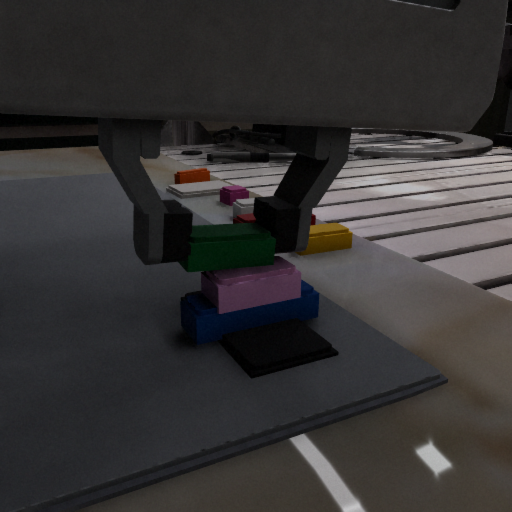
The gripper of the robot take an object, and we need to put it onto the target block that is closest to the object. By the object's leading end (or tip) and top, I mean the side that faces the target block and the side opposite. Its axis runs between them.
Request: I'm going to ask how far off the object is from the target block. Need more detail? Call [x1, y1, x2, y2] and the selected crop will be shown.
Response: [70, 120, 330, 380]
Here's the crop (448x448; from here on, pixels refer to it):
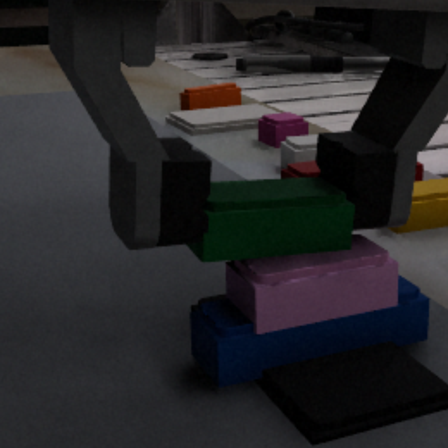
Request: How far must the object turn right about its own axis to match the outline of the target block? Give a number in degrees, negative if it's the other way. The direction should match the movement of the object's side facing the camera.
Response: +1.7
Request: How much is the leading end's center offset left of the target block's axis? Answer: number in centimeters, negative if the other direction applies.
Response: +1.0
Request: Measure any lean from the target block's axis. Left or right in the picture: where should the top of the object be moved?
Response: Left
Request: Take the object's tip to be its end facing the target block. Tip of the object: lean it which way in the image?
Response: Right
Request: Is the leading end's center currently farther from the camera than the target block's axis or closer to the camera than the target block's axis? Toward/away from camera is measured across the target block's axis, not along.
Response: Farther
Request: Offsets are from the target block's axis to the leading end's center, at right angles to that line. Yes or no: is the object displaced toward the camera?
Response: No
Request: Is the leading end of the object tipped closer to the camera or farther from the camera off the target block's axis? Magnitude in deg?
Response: 0.3 degrees closer
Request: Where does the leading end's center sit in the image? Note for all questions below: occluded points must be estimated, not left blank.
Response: (264, 242)
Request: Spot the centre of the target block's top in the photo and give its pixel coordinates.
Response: (312, 253)
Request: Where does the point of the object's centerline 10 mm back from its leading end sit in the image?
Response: (267, 196)
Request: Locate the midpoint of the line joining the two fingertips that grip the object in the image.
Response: (262, 234)
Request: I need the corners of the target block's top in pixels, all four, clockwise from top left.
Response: (231, 253), (359, 232), (393, 253), (258, 276)
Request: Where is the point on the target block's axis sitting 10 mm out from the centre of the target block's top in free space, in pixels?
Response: (312, 206)
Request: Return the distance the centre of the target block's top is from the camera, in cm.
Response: 18.4 cm
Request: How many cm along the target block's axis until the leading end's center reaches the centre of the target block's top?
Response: 0.1 cm
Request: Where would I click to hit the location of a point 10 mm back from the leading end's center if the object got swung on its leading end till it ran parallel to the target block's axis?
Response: (264, 196)
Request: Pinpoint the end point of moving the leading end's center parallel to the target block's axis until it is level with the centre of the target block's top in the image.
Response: (264, 249)
